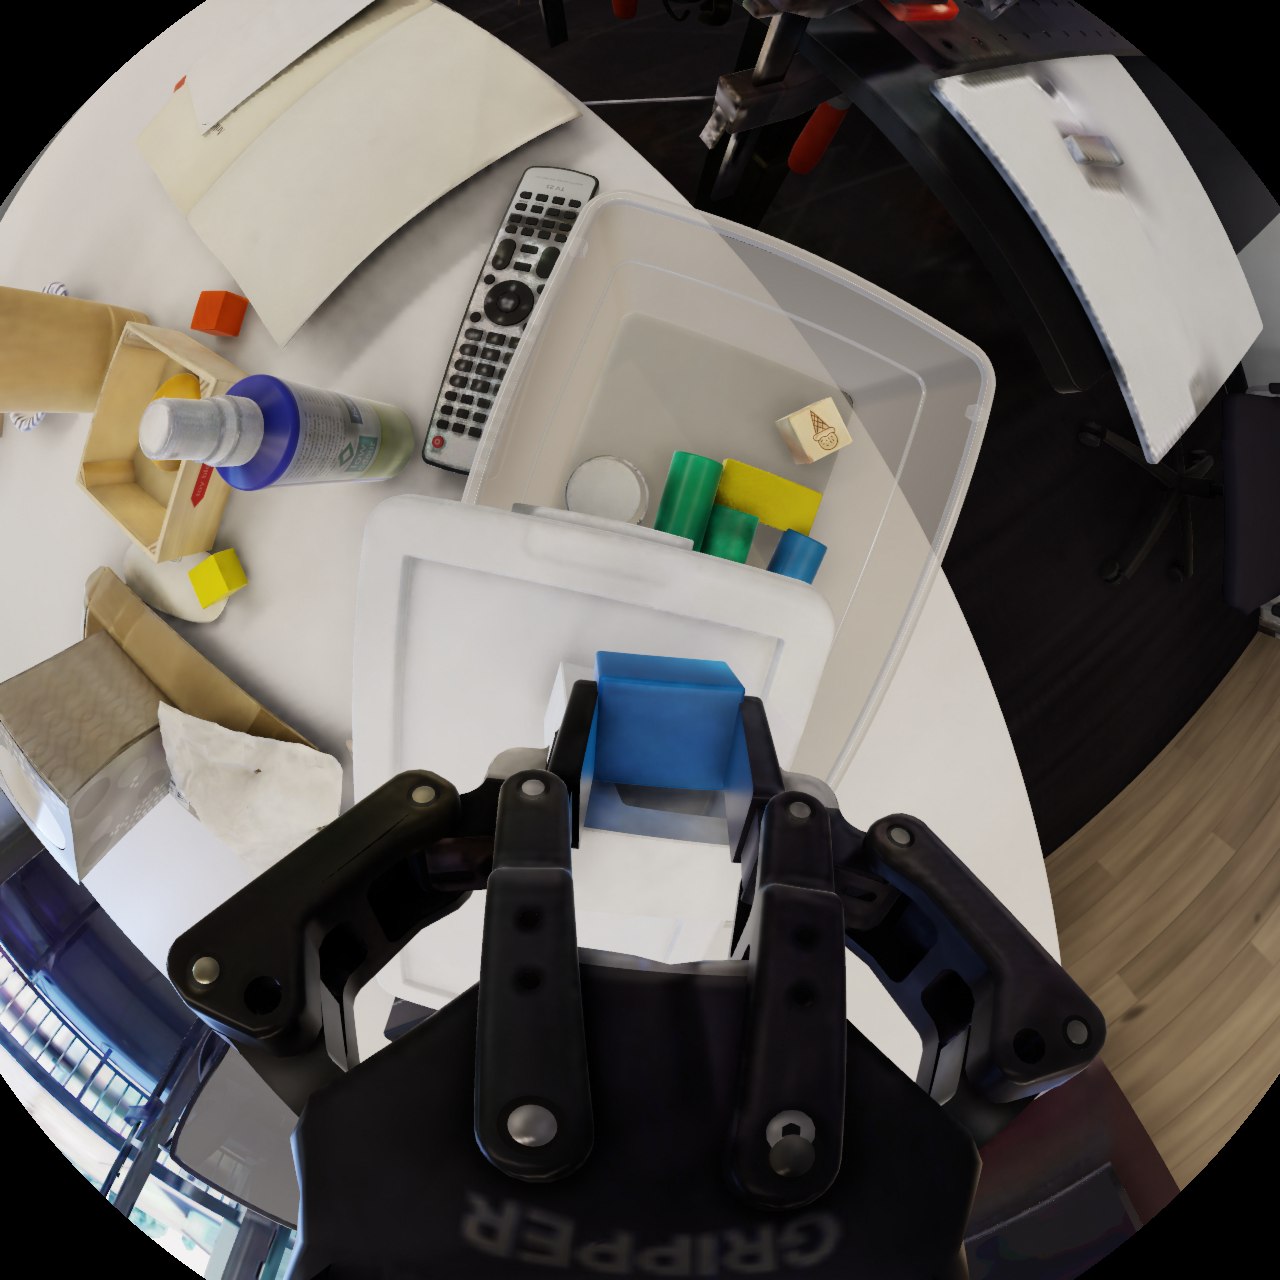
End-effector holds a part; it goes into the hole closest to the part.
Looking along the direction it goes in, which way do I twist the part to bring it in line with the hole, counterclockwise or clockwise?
Twist it 10° counterclockwise.
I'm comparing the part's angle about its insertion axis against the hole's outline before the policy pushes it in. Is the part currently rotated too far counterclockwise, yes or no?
No.
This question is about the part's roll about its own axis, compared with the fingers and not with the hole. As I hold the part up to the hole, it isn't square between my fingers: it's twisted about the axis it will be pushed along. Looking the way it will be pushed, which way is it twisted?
Counterclockwise
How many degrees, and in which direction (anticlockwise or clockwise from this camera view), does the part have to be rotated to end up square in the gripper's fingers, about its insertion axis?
2°, clockwise
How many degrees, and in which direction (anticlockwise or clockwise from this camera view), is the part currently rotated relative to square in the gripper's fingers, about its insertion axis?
2°, anticlockwise
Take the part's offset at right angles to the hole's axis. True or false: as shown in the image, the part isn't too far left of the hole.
False
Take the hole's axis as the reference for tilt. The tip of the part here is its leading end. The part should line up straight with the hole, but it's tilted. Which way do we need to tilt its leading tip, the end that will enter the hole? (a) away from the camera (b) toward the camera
b
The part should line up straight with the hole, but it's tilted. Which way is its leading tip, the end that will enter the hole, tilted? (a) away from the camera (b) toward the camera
a
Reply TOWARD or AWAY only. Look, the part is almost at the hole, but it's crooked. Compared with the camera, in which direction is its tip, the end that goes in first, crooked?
AWAY
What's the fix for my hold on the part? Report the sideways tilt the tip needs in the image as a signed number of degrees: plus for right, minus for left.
-11°
